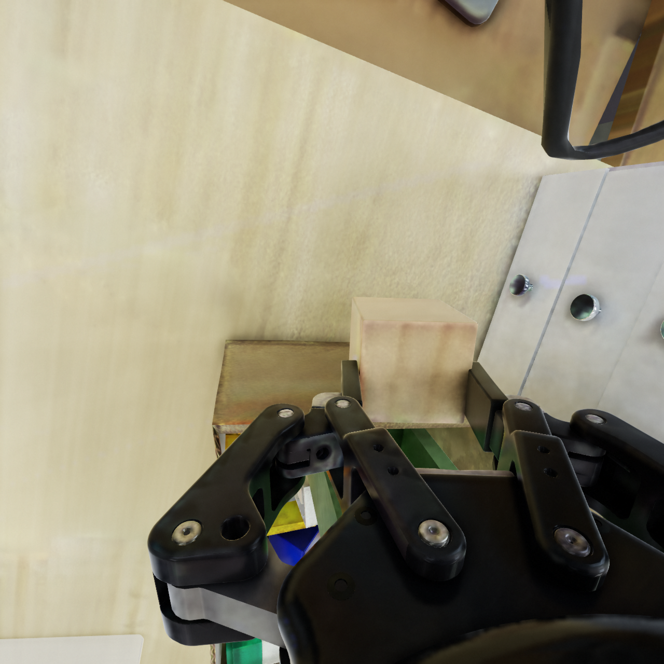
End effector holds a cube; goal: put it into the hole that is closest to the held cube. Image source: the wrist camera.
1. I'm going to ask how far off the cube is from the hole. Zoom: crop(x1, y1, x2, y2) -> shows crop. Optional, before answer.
crop(200, 250, 480, 530)
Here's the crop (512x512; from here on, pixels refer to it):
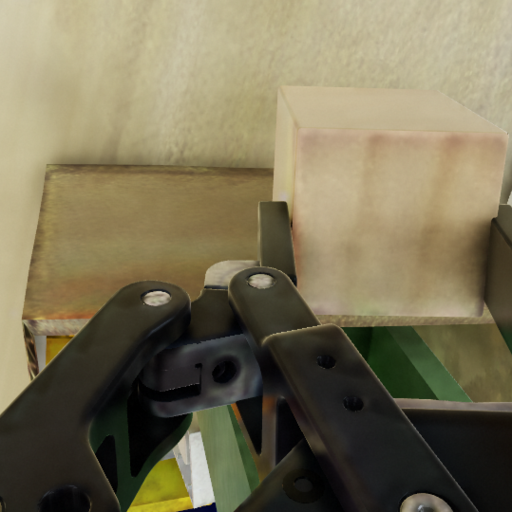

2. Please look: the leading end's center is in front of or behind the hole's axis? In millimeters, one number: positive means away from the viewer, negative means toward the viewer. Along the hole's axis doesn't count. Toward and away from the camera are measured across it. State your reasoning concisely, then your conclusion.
Leading end at [363, 269], hole at [332, 361]
Gap along the axis ≈ 33.5 mm
Pushed straight in, it lands at [347, 373]
Its miss has a component of 8.6 px toward the viewer
Scale that way ≈ 1.95 px/mm
Offset = 8.6 / 1.95 = 4.4 mm
=> -4.4

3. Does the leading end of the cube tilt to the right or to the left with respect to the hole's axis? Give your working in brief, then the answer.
Leading end at [363, 269]
30 mm back along its center line: [373, 165]
If it were straight, that would be at [379, 166]
The difference has a component of 6.6 px to the left
At about 3.87 px/mm, that's 6.6 / 3.87 = 1.7 mm
Its tail end leans asin(1.7 / 30) = 3° that way, so its leading end points to the right
=> right

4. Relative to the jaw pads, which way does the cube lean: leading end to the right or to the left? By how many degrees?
left, 2 degrees

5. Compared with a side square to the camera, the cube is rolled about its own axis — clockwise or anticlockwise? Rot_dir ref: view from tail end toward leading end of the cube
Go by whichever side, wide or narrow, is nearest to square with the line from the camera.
anticlockwise

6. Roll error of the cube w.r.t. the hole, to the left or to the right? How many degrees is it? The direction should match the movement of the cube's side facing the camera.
left, 10 degrees

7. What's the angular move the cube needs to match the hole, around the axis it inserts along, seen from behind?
10 degrees counterclockwise

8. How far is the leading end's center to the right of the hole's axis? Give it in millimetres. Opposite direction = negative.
4.7

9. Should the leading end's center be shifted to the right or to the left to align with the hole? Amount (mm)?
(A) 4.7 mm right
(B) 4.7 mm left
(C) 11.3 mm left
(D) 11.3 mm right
B

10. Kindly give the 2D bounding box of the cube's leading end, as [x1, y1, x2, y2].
[270, 231, 483, 318]

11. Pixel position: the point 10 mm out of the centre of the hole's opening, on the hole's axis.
[337, 332]

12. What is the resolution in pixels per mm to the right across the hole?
3.4

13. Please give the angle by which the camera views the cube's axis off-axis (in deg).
65 degrees

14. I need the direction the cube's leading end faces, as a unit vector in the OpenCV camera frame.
[-0.03, 0.96, 0.27]

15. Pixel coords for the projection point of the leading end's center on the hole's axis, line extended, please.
[347, 259]
